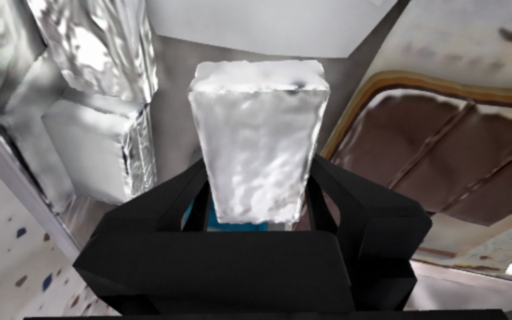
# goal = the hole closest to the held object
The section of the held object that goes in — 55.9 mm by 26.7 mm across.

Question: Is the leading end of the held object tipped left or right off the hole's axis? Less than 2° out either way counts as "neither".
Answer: right
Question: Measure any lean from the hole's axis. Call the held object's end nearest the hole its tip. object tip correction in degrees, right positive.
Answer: -11
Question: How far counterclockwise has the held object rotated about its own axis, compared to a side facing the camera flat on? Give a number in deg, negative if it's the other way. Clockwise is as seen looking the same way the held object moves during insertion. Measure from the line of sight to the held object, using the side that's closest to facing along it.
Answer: 1
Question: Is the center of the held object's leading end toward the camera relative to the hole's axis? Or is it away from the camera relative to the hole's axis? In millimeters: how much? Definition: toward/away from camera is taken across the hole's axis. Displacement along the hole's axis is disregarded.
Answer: toward, 6 mm
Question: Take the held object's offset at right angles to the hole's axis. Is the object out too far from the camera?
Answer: No
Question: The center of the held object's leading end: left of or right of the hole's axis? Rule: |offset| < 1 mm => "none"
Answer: right
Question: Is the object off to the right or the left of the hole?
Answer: It's off to the right.
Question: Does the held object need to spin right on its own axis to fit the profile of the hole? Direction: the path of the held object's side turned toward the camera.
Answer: no
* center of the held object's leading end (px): (257, 210)
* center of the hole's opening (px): (228, 212)
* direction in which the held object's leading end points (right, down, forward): [0.00, 0.67, 0.74]
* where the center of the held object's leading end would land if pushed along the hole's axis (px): (251, 226)
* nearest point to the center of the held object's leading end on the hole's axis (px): (232, 195)
